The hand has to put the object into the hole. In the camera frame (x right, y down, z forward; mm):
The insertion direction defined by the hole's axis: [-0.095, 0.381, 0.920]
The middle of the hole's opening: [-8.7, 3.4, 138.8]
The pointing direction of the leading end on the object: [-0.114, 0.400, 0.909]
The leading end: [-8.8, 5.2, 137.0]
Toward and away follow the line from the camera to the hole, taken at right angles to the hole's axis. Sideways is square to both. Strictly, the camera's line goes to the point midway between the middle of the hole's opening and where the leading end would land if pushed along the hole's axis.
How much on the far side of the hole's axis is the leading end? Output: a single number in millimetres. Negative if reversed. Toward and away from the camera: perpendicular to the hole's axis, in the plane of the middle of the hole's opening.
-2

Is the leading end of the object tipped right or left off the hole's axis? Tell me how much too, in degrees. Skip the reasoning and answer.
1 degree left

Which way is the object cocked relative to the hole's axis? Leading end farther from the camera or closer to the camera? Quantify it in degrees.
1 degree closer

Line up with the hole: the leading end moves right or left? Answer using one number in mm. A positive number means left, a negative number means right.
0
